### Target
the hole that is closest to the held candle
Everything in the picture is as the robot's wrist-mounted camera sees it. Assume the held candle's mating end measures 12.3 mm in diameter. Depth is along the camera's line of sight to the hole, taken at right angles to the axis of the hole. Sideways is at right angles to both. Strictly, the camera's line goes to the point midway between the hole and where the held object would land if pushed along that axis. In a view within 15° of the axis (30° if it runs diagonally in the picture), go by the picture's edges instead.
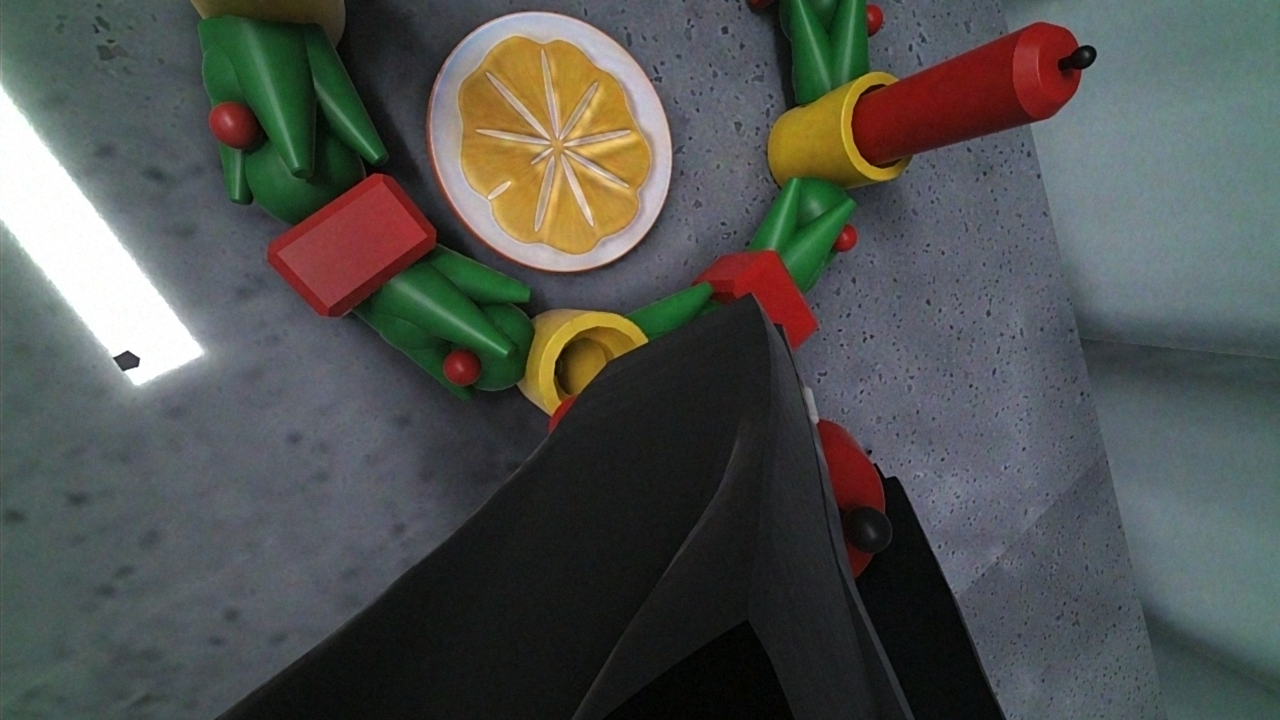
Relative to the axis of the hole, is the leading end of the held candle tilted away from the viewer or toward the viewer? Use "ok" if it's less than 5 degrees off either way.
ok
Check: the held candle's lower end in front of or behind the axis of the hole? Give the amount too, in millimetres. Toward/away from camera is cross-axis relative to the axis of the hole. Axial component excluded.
0.9 mm in front
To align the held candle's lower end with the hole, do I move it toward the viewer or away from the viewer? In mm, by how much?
0.9 mm away
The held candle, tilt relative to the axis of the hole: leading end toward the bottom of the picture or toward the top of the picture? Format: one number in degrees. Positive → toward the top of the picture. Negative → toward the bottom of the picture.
-5.9
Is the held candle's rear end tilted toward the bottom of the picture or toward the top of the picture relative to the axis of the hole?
up
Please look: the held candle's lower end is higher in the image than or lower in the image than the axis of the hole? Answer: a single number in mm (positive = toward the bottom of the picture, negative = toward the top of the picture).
10.6
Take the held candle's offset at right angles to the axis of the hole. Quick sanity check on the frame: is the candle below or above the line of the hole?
Below
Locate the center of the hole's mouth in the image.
(600, 374)
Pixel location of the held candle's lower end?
(579, 427)
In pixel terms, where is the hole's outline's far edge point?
(639, 396)
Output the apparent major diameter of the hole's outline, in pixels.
96
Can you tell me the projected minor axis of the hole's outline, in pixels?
89
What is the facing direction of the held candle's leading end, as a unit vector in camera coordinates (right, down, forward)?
[-0.45, -0.02, 0.89]
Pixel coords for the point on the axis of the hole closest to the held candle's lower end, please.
(610, 378)
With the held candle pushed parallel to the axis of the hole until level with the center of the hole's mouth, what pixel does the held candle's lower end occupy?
(570, 421)
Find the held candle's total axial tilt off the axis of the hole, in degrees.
5.9
